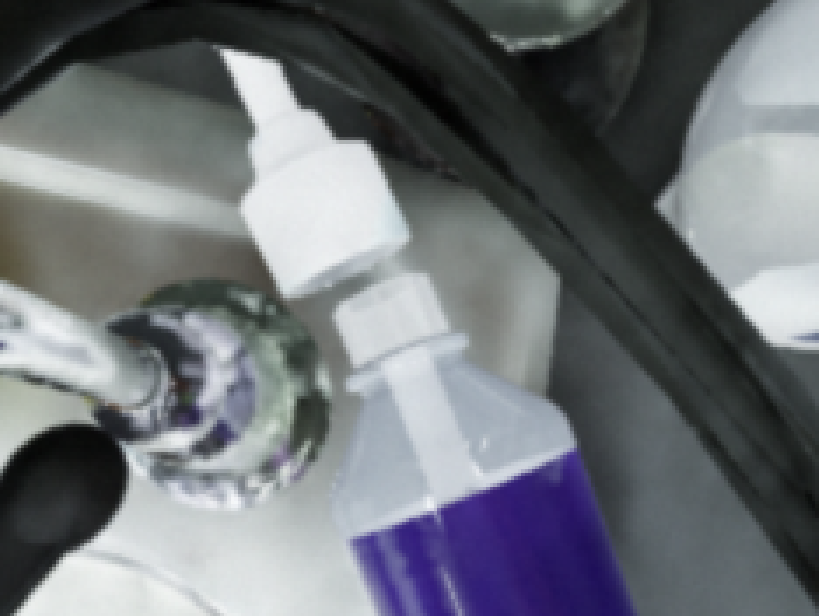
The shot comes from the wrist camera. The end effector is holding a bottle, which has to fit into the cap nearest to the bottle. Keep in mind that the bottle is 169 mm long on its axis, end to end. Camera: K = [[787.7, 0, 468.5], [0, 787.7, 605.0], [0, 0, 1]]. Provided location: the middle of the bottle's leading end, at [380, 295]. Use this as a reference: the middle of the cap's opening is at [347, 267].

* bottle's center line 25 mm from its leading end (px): [432, 426]
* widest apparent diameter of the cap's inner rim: 116 px
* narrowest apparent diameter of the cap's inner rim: 17 px
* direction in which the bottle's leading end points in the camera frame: [-0.37, -0.91, -0.19]
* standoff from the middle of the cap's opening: 5.8 mm
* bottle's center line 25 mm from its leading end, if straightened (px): [439, 423]
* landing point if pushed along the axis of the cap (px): [365, 263]
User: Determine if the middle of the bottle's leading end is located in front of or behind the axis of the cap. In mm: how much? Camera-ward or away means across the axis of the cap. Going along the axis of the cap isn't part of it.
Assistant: Can't tell exactly from this view: probably between 4.0 mm in front and 14.0 mm behind. I'd look again from closer, or from another side.
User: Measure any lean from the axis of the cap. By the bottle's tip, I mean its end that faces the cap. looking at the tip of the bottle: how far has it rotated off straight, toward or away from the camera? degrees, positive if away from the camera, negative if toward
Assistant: +6°
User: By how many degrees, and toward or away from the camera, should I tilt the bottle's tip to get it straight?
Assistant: 6 degrees, toward the camera.
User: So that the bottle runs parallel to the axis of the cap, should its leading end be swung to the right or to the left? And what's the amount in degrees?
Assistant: 3 degrees left
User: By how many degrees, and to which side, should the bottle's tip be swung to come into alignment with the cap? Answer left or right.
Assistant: 3 degrees, left
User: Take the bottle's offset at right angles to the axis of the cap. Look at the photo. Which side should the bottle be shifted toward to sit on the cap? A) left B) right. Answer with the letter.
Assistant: A
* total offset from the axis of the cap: 6.4 mm
